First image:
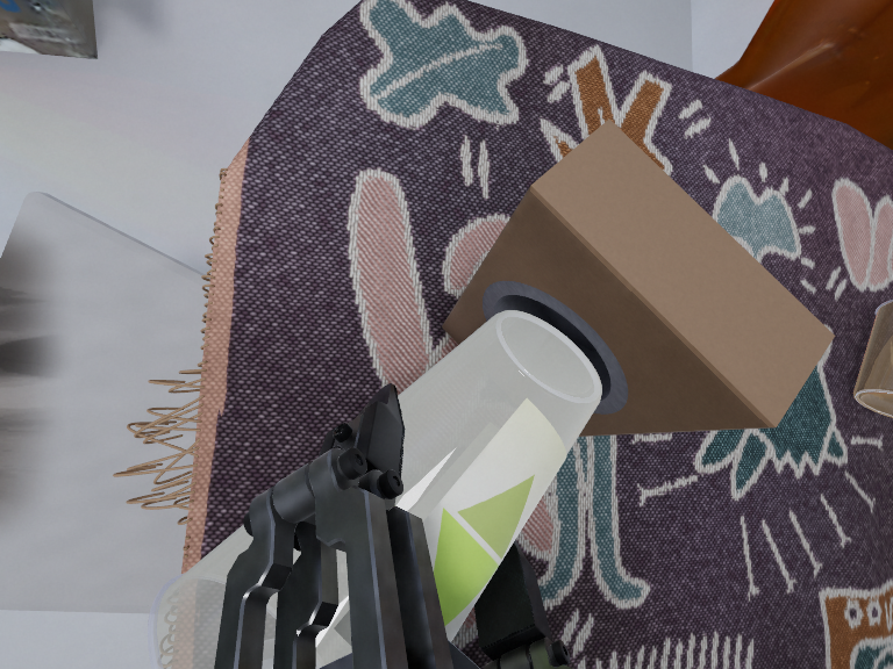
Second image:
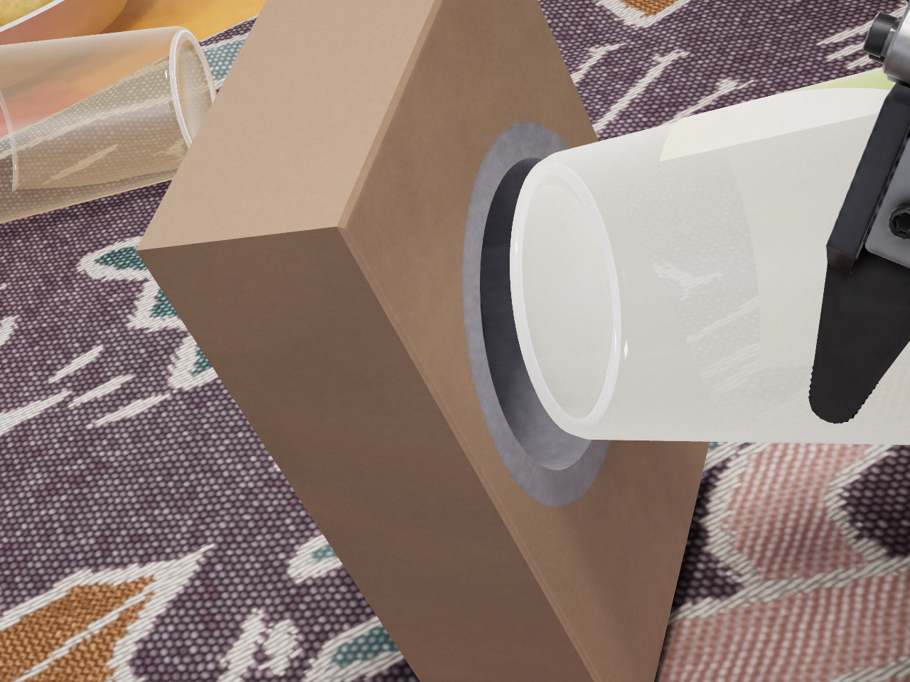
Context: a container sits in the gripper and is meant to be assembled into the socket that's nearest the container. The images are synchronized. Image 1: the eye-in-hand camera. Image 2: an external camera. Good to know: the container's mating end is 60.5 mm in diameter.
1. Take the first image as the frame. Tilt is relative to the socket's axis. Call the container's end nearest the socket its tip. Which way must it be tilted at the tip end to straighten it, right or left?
right
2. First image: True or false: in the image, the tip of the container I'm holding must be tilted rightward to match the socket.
True
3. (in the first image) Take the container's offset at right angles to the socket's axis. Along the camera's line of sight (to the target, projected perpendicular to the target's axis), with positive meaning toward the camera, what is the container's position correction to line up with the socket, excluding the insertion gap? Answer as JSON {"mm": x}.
{"mm": -3.0}
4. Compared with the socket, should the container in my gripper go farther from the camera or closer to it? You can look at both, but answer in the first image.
It should go farther from the camera.
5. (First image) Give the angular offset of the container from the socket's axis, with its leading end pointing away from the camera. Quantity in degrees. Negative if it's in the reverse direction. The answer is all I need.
-0.5
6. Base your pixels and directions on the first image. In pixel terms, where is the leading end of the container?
[544, 353]
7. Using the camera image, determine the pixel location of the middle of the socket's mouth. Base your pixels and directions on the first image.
[547, 350]
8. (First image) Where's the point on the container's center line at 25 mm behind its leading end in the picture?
[508, 396]
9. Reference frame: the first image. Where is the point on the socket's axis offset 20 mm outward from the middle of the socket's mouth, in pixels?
[517, 381]
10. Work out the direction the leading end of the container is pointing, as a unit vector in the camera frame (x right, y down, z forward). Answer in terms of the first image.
[0.66, -0.69, 0.31]
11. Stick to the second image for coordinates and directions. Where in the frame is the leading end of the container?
[559, 301]
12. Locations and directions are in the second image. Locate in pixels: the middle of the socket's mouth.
[548, 313]
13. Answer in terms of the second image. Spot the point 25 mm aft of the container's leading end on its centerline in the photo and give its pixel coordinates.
[681, 285]
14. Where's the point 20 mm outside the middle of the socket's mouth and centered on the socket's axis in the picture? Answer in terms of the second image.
[644, 304]
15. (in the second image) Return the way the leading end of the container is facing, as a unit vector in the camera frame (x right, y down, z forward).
[-0.90, 0.12, 0.41]
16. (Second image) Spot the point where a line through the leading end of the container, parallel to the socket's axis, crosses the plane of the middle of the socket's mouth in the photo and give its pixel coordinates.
[543, 303]
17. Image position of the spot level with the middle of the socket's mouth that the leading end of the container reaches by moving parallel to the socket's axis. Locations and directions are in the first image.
[549, 348]
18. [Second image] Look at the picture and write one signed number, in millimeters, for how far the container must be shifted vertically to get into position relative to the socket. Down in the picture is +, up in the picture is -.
+2.1 mm
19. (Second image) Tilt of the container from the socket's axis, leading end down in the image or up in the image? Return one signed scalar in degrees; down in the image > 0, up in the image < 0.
2.0
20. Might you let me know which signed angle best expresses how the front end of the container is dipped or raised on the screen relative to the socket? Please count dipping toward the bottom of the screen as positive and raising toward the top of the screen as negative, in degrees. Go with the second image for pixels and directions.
+2.0°
